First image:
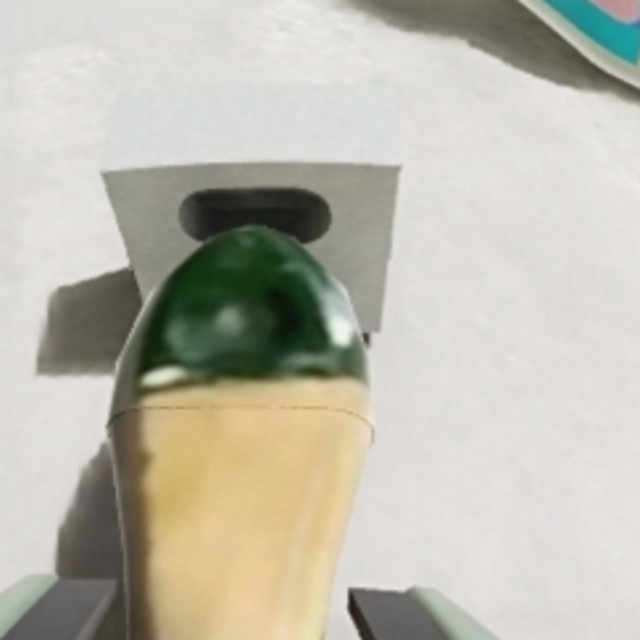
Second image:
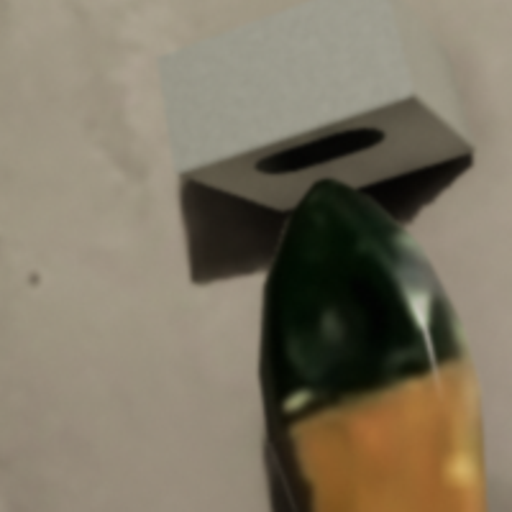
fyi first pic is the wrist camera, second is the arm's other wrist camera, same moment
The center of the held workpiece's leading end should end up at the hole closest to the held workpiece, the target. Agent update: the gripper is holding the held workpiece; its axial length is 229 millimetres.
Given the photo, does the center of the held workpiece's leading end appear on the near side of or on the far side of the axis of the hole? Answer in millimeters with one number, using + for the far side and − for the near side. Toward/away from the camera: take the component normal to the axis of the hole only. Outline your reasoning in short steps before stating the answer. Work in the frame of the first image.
The first image: leading end at [254, 232], hole at [254, 217]
The second image: leading end at [324, 182], hole at [319, 151]
Let g be the gap along the axis, d the offset away from the first image's camera, and s the offset to the right in the first image
s ≈ 0.2 mm
In the first image it looks 2.7 mm out along the axis: 0.7 g + 0.71 d = 2.7
In the second image it looks 5.6 mm out along the axis: 0.96 g + 0.28 d - 0.06 s = 5.6
Solving: g = 6.6 mm, d = -2.8 mm
=> -2.8
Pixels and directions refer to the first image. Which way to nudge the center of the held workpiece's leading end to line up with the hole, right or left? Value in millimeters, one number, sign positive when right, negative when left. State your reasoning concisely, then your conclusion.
Leading end at [254, 232], hole at [254, 217]
Gap along the axis ≈ 6.6 mm
Pushed straight in, it lands at [256, 207]
Its miss has a component of 1.2 px right
Scale that way ≈ 6.06 px/mm
Offset = 1.2 / 6.06 = 0.2 mm
=> -0.2
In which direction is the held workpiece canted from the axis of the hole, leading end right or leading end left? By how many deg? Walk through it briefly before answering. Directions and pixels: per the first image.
Leading end at [254, 232]
50 mm back along its center line: [235, 486]
If it were straight, that would be at [237, 488]
The difference has a component of 2.0 px left
At about 7.38 px/mm, that's 2.0 / 7.38 = 0.3 mm
Its rear end leans asin(0.3 / 50) = 0° that way
=> 0 degrees
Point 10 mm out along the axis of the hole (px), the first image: [251, 256]
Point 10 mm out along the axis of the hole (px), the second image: [330, 202]
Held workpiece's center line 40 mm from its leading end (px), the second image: [372, 411]
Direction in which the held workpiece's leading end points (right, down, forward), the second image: [-0.20, -0.89, 0.42]
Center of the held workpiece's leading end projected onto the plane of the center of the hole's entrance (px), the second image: [317, 148]
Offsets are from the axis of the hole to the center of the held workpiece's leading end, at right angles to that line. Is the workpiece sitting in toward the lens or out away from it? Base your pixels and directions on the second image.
in
